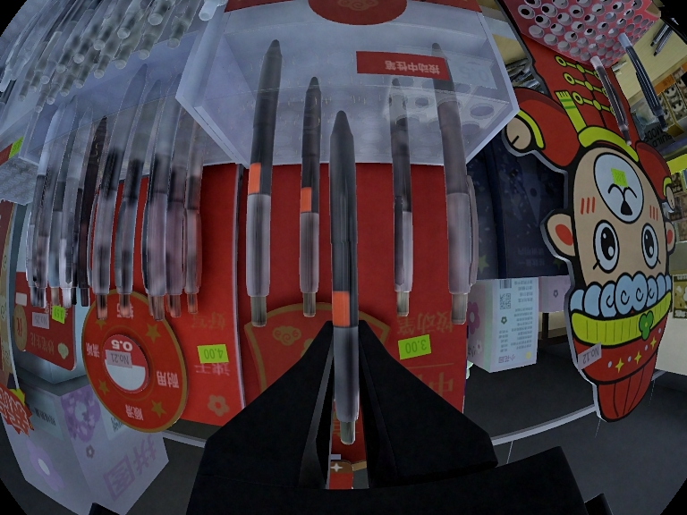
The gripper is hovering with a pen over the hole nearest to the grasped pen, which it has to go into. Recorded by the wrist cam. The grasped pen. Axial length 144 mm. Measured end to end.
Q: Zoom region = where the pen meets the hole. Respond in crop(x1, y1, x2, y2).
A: crop(290, 60, 390, 160)
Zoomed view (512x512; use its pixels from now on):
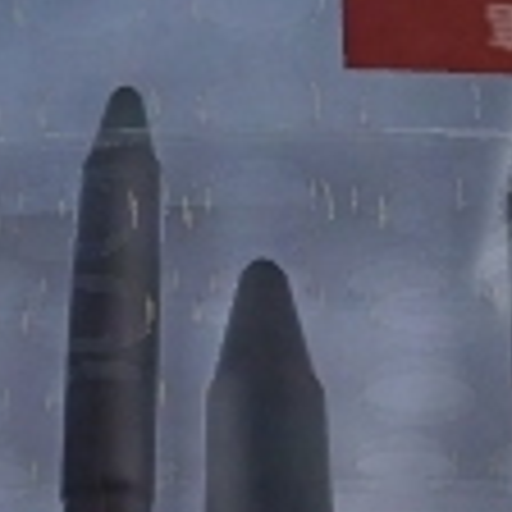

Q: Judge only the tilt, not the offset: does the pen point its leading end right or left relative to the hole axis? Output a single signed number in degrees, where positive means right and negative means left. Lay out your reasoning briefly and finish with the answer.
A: Leading end at x=262, y=265
10 mm back along its center line: x=264, y=363
If it were straight, that would be at x=263, y=360
The difference has a component of 1.1 px right
At about 12.07 px/mm, that's 1.1 / 12.07 = 0.1 mm
Its back end leans asin(0.1 / 10) = 1° that way, so its leading end points left
So: -1

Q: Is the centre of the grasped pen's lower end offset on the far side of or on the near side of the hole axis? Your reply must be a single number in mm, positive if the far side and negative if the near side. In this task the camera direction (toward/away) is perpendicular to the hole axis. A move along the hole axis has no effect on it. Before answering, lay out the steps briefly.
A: Leading end at x=262, y=265, hole at x=258, y=215
Gap along the axis ≈ 6.4 mm
Pushed straight in, it lands at x=261, y=208
Its miss has a component of 6.8 px to the near side
Scale that way ≈ 6.58 px/mm
Offset = 6.8 / 6.58 = 1.0 mm
So: -1.0
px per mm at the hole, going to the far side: 6.5
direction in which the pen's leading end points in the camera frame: [-0.02, -1.00, 0.05]
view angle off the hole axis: 53 deg
